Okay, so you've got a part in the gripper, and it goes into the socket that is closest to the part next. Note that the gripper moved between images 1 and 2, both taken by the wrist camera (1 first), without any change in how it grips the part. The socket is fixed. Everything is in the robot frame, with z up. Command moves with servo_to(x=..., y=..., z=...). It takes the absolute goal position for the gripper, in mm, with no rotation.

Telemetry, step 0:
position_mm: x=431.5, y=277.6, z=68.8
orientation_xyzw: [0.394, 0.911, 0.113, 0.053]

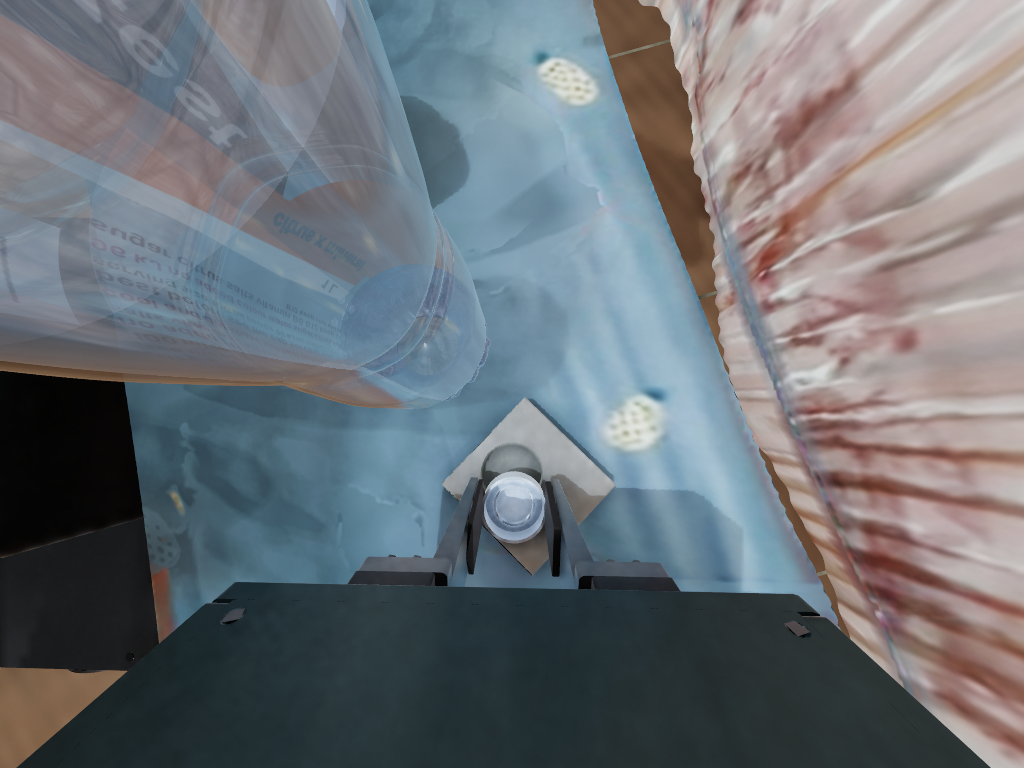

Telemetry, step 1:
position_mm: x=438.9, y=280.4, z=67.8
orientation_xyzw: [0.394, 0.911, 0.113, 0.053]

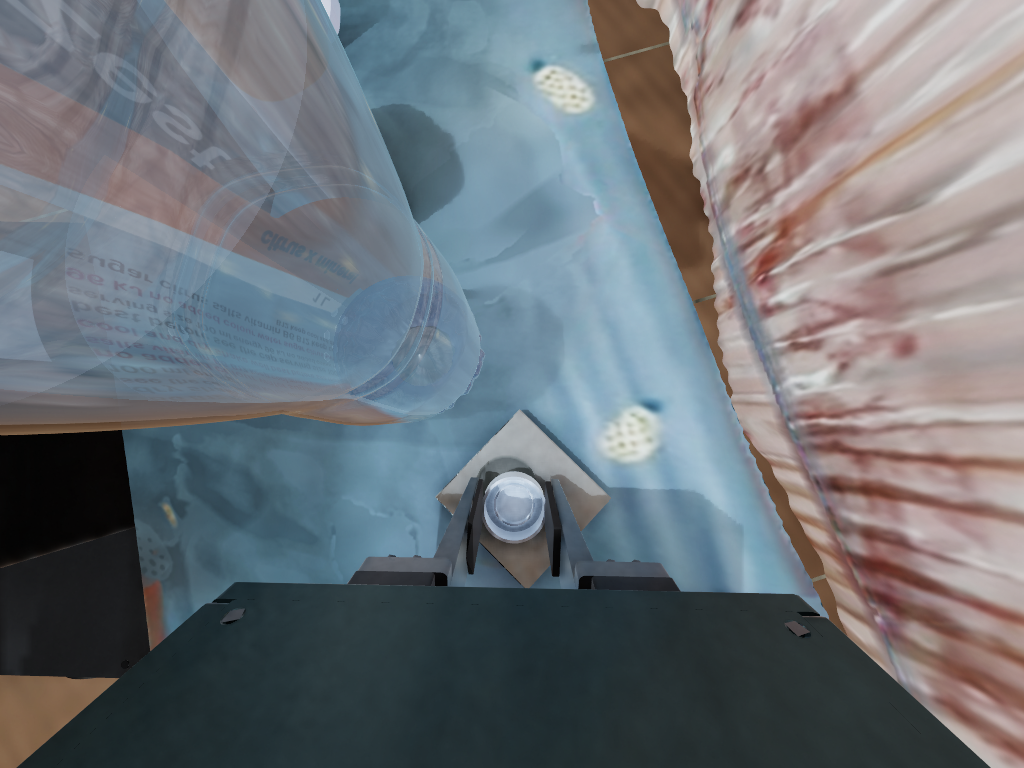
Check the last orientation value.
[0.394, 0.911, 0.113, 0.053]
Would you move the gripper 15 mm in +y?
servo_to(x=438.9, y=295.4, z=67.8)
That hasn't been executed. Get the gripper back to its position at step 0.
servo_to(x=431.5, y=277.6, z=68.8)
